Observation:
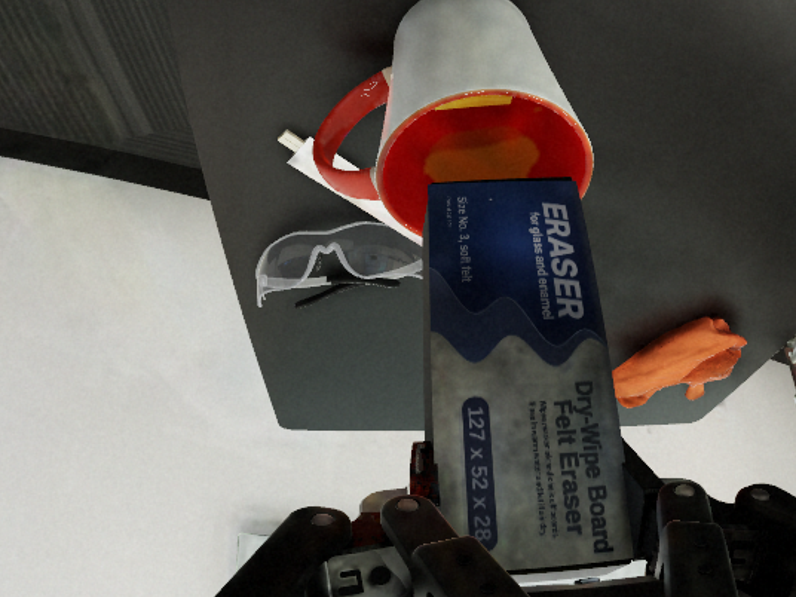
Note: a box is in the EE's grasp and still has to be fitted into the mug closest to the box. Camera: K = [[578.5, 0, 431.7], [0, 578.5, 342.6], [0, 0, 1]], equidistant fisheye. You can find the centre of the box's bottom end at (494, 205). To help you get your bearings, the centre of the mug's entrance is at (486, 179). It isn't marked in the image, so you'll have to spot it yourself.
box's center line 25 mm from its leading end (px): (503, 260)
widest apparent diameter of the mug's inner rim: 206 px
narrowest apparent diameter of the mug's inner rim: 148 px
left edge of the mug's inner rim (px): (385, 196)
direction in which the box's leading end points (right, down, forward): [-0.05, -0.88, 0.48]
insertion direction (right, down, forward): [-0.05, -0.86, 0.51]
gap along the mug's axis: 26 mm
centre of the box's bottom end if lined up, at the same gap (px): (493, 227)
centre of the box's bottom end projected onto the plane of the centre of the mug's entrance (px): (486, 157)
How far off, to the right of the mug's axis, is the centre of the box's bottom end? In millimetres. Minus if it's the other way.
2
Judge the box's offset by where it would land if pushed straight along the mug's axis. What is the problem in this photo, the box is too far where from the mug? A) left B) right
B
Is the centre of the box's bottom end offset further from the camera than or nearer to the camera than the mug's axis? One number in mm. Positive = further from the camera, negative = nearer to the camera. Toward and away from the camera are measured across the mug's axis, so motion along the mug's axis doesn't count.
-12
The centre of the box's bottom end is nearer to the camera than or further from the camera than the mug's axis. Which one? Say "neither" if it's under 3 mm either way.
nearer
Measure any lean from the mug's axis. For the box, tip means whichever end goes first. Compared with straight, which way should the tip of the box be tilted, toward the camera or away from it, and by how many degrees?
Away from the camera, 2°
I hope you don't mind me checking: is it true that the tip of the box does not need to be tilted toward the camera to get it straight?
Yes
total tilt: 2°
